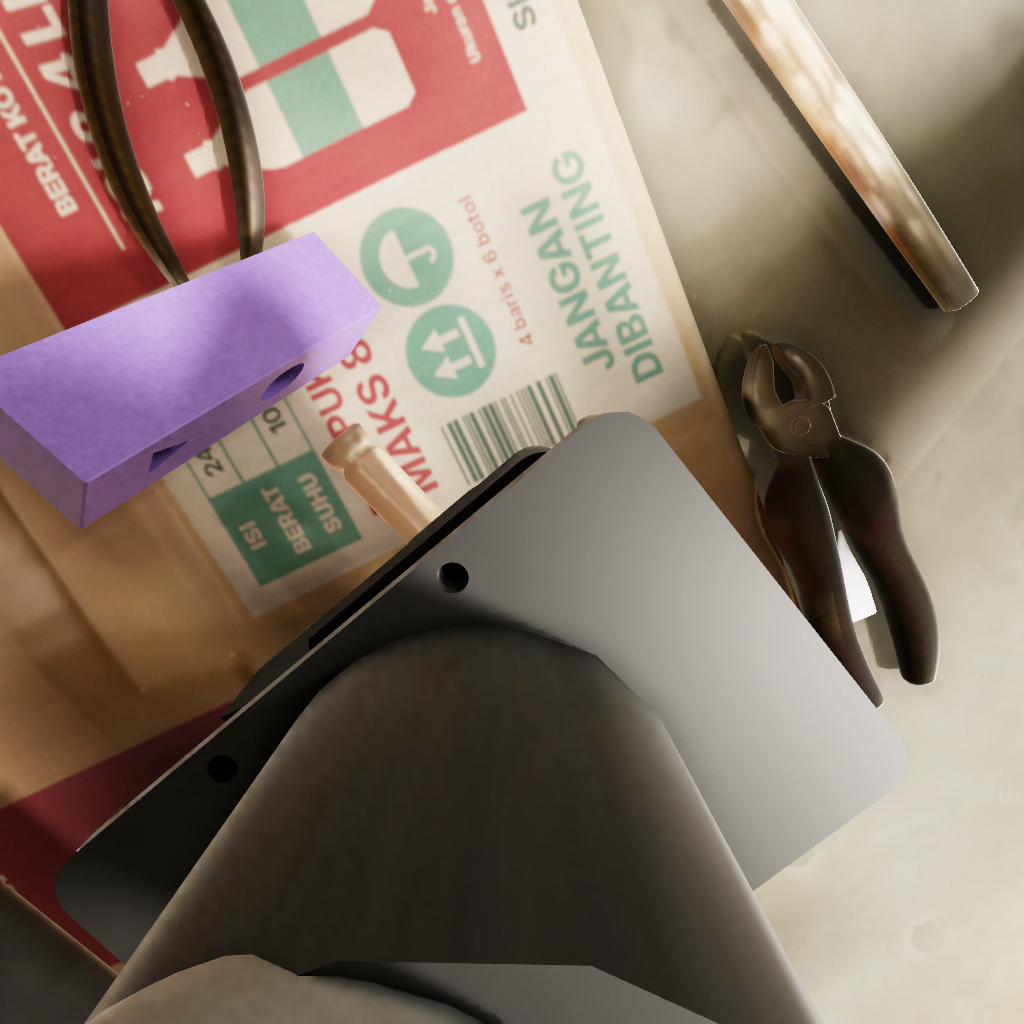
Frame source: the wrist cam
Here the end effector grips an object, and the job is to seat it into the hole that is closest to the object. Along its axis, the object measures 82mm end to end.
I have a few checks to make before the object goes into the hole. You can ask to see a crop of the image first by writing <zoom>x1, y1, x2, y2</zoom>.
<zoom>160, 310, 430, 580</zoom>
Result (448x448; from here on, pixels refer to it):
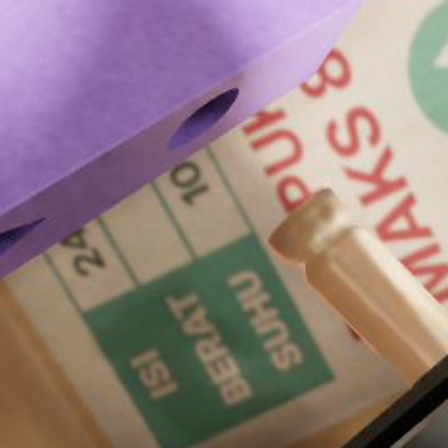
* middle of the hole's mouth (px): [203, 119]
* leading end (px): [296, 213]
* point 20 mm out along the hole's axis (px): [289, 206]
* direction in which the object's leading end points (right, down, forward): [-0.67, -0.72, -0.20]
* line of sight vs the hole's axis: 77.2°
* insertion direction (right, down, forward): [-0.67, -0.72, -0.19]
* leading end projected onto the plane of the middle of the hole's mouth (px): [206, 122]
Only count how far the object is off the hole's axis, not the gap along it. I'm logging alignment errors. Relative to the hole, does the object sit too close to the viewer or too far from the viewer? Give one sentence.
It sits too far from the viewer.
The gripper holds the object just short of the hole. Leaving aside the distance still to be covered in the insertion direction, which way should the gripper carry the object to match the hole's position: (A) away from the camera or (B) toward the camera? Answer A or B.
B
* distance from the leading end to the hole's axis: 2.8 mm
